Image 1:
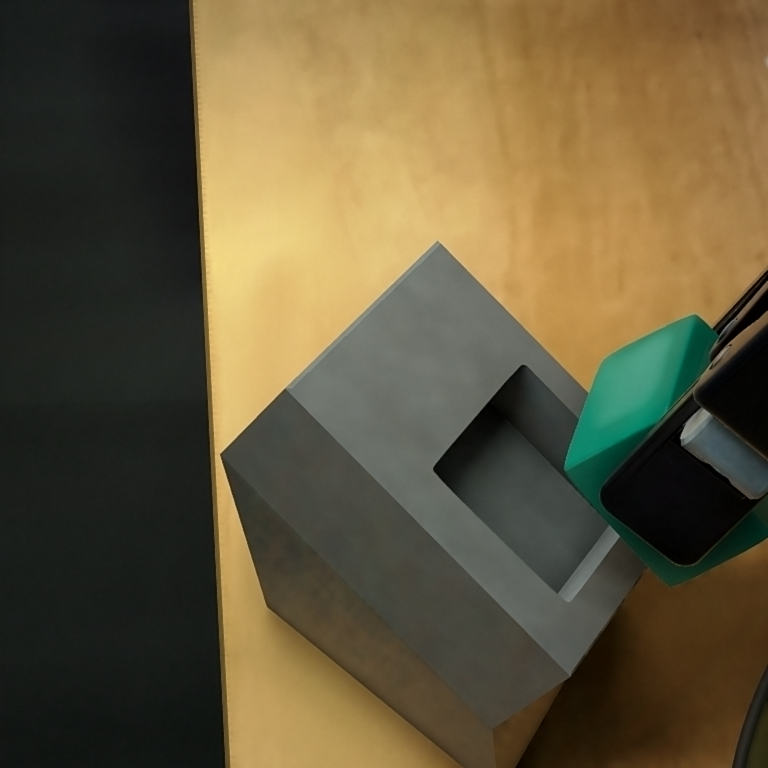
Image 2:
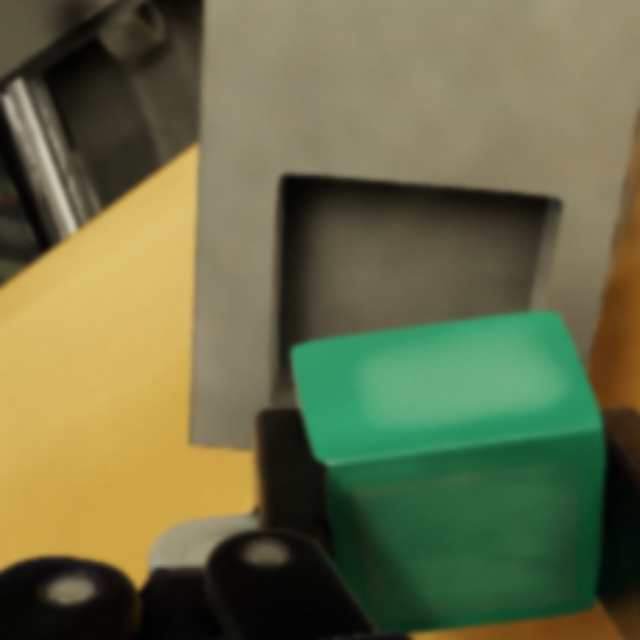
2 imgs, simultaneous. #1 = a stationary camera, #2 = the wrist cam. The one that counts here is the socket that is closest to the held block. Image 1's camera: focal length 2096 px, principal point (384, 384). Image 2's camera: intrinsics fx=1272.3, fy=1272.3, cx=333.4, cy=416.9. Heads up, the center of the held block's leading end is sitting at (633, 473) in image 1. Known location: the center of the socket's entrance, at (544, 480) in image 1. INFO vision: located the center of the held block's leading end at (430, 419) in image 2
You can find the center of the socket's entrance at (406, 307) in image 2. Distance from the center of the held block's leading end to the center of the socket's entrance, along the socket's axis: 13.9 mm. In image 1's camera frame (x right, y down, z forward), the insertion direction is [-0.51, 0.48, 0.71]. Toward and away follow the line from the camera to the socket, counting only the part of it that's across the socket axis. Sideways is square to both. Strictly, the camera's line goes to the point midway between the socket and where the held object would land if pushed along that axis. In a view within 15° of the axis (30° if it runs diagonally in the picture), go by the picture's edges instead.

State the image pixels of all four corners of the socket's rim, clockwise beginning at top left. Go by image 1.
(523, 362), (652, 492), (567, 607), (428, 467)
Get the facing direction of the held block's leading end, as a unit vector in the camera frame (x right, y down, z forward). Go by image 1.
[-0.71, 0.39, 0.58]
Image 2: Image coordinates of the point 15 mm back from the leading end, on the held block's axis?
(445, 495)
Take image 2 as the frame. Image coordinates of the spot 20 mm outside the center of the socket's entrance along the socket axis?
(406, 368)
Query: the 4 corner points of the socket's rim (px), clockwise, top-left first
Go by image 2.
(278, 169), (564, 197), (523, 432), (263, 406)
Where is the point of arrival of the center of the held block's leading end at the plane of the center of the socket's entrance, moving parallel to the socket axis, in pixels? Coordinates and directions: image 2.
(428, 373)
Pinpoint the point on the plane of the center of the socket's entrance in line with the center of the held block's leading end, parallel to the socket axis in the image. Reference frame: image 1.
(591, 505)
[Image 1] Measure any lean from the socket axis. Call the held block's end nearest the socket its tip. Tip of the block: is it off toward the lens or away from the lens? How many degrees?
Toward the lens, 10°
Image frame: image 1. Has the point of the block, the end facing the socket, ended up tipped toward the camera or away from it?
Toward the camera
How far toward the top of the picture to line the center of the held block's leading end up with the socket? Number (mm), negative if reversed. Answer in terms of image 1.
9
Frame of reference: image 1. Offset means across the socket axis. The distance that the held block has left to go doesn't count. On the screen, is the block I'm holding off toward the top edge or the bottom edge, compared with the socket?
bottom
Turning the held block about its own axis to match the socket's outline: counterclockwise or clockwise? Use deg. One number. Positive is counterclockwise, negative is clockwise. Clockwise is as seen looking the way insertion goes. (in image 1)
-10
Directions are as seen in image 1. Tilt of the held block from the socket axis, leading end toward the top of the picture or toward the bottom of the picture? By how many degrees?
11° up
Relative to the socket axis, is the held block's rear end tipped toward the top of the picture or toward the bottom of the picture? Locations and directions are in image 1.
Down
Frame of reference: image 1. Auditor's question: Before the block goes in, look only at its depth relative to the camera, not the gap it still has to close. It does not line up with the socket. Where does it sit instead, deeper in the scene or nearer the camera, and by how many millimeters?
Deeper in the scene, 6 mm
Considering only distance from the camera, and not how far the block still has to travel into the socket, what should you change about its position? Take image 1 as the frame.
Move it closer to the camera
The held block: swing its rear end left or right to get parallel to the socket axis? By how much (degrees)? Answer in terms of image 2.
7° left
